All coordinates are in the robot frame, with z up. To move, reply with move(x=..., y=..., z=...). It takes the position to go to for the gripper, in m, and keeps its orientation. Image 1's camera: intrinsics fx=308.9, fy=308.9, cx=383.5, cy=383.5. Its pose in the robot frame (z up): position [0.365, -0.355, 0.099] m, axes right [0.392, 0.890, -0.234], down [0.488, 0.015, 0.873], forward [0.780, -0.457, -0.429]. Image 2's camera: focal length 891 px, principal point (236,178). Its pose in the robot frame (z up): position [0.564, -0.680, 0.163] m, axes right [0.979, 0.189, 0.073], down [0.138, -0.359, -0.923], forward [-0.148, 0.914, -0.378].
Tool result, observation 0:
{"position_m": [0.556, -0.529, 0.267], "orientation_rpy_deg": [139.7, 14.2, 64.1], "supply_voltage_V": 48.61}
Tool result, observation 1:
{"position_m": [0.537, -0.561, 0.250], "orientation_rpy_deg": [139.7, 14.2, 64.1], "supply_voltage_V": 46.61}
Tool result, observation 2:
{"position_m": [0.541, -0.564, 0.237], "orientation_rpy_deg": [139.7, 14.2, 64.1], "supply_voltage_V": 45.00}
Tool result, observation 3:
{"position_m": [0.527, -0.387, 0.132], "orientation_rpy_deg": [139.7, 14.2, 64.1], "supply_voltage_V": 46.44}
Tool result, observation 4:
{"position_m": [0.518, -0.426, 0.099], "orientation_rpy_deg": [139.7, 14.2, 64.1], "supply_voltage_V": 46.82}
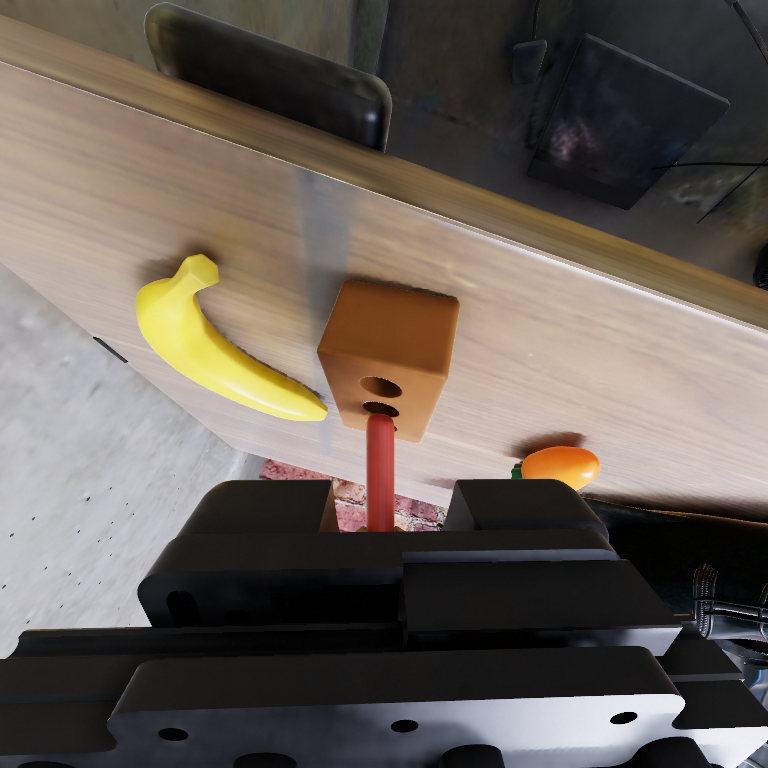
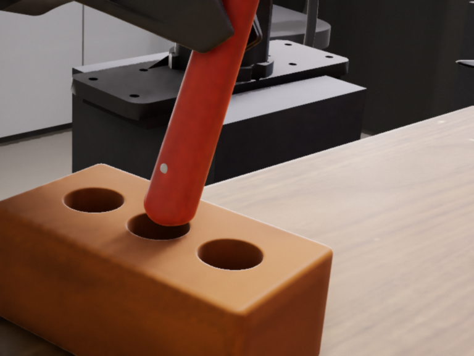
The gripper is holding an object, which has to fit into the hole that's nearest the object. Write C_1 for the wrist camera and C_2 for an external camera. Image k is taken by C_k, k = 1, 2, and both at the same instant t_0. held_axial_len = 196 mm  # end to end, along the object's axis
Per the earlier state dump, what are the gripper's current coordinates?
[0.518, -0.426, 0.099]

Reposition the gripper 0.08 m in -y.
move(x=0.518, y=-0.506, z=0.099)
